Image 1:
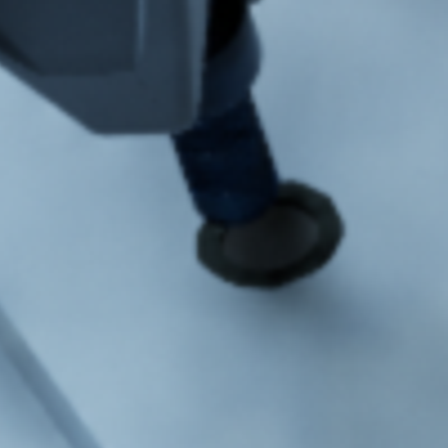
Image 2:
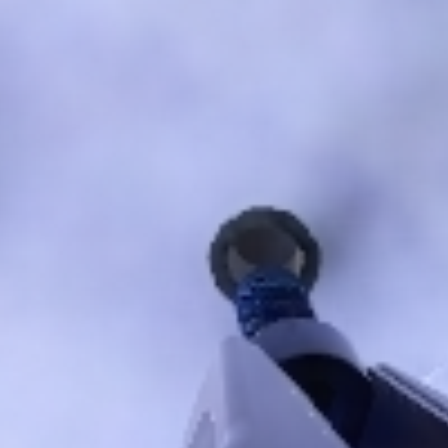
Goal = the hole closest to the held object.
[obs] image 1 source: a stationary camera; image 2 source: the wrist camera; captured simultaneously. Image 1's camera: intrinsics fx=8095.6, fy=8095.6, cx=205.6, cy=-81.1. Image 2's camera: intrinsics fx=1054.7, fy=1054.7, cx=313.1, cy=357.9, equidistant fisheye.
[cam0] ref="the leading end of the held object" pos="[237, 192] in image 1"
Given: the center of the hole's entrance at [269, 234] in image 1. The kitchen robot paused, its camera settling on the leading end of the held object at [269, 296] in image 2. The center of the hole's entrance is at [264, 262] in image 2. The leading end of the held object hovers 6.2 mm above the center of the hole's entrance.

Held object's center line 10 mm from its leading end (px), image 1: [215, 129]
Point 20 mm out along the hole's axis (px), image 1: [234, 82]
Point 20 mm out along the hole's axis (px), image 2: [259, 331]
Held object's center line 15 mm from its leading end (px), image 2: [288, 353]
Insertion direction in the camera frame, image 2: [-0.02, -0.43, 0.90]
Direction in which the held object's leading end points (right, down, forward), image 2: [-0.16, -0.43, 0.89]
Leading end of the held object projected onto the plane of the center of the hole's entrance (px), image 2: [270, 277]
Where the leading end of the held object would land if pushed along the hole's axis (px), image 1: [247, 238]

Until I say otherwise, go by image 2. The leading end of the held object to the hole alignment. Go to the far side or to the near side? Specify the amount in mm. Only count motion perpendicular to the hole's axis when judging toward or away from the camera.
Near side, 1.8 mm

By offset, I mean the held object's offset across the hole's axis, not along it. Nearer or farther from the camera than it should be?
farther

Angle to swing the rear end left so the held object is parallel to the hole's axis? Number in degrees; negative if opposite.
+8.4

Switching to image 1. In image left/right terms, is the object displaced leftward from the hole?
Yes

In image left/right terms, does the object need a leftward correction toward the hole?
No

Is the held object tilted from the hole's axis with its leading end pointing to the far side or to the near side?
Far side

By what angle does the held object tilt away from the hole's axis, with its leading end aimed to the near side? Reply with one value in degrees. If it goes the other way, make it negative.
-7.7
